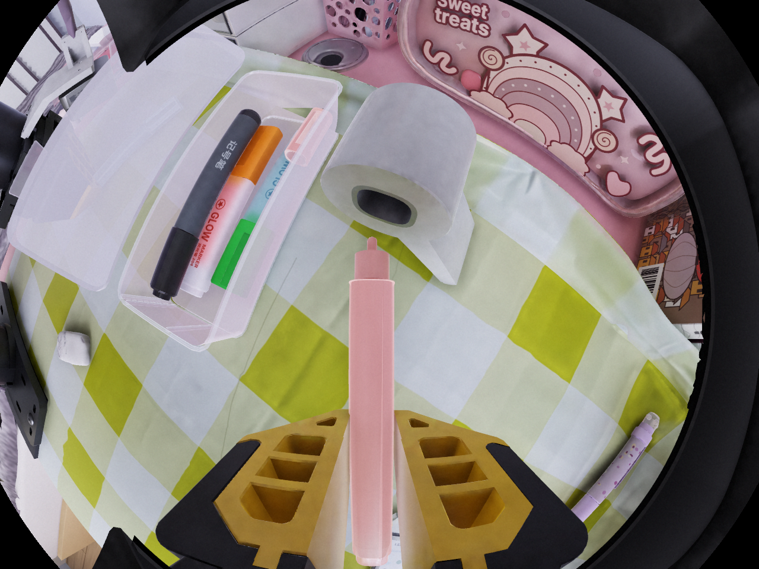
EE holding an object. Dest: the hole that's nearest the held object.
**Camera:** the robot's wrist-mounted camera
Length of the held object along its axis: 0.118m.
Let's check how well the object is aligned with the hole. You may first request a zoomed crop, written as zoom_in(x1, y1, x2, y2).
zoom_in(200, 160, 480, 440)
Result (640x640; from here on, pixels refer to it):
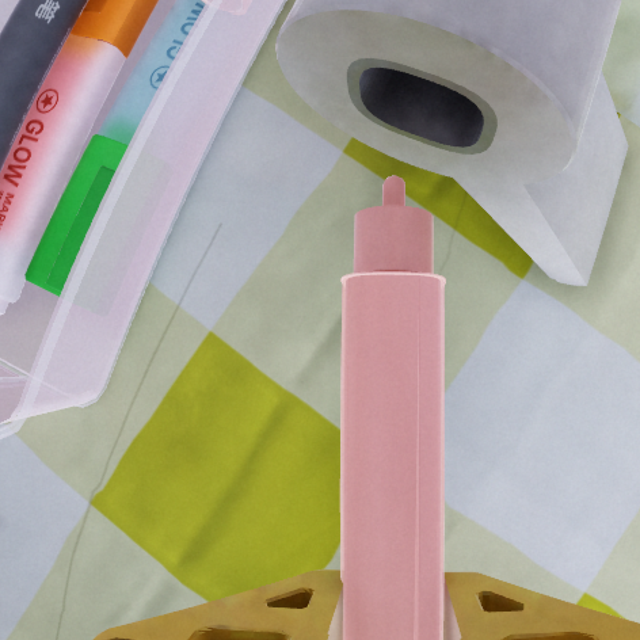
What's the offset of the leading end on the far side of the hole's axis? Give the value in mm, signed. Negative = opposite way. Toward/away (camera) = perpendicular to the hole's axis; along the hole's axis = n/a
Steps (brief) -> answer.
Leading end at (394, 176), hole at (420, 109)
Gap along the axis ≈ 11.2 mm
Pushed straight in, it lands at (420, 112)
Its miss has a component of 2.6 px further from the camera
Scale that way ≈ 2.78 px/mm
Offset = 2.6 / 2.78 = 0.9 mm
Answer: +0.9
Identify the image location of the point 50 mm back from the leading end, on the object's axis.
(392, 527)
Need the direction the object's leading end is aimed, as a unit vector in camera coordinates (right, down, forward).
[0.00, -0.98, 0.20]
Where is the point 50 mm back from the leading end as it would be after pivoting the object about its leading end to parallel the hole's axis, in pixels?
(264, 501)
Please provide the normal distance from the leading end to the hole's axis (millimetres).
1.0 mm
